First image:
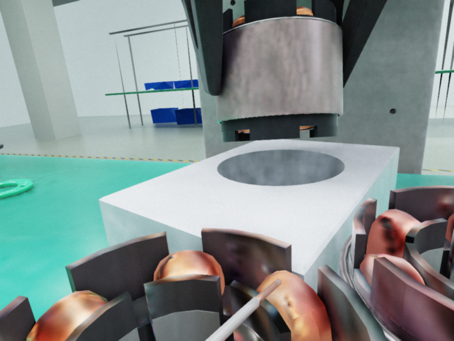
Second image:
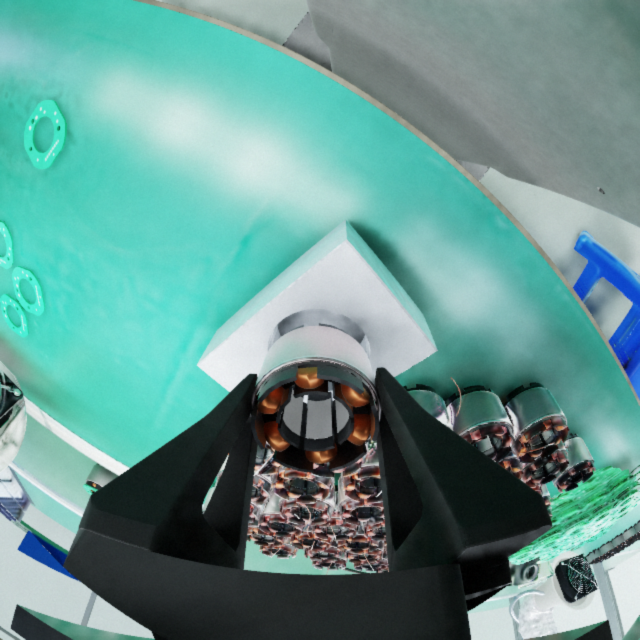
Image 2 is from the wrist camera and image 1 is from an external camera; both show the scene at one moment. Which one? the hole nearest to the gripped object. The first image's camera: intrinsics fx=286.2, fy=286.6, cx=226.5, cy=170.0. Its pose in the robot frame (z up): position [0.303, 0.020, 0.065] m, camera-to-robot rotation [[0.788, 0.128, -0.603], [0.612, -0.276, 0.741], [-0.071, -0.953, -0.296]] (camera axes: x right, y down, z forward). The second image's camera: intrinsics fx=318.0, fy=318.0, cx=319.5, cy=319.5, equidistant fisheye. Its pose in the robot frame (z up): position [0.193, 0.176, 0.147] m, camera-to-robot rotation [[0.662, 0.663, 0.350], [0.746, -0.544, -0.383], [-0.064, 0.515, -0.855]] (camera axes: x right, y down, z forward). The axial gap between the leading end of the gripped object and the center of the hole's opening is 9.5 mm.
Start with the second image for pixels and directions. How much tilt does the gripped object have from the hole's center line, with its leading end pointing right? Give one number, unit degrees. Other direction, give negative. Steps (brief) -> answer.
Leading end at (317, 368)
30 mm back along its center line: (315, 409)
If it were straight, that would be at (311, 421)
The difference has a component of 3.2 px right
At about 2.87 px/mm, that's 3.2 / 2.87 = 1.1 mm
Its tail end leans asin(1.1 / 30) = 2° that way, so its leading end points left
=> -2

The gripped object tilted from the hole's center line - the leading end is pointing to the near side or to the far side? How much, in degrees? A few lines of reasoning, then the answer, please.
Leading end at (317, 368)
30 mm back along its center line: (315, 409)
If it were straight, that would be at (311, 421)
The difference has a component of 11.1 px to the near side
At about 1.88 px/mm, that's 11.1 / 1.88 = 5.9 mm
Its tail end leans asin(5.9 / 30) = 11° that way, so its leading end points to the far side
=> far side, 11°

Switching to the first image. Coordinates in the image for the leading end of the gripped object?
(278, 139)

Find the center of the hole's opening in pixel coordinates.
(278, 164)

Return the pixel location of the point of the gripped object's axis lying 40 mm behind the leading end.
(274, 25)

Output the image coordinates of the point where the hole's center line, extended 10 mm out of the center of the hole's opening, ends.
(277, 138)

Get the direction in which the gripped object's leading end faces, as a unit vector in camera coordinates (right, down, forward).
[0.05, 0.99, 0.10]

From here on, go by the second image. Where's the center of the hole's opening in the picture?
(318, 354)

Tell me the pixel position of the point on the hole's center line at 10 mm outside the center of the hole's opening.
(316, 368)

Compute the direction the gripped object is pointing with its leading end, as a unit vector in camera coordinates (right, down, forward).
[0.01, -0.34, 0.94]

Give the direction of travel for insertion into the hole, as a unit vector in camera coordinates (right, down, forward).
[0.06, -0.51, 0.85]

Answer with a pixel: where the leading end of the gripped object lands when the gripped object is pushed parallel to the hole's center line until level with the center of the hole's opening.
(318, 354)

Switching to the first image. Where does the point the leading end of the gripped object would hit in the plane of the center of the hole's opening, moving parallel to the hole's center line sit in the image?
(278, 164)

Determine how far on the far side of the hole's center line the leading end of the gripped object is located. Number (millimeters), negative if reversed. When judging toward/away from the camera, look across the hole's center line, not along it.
-0.2
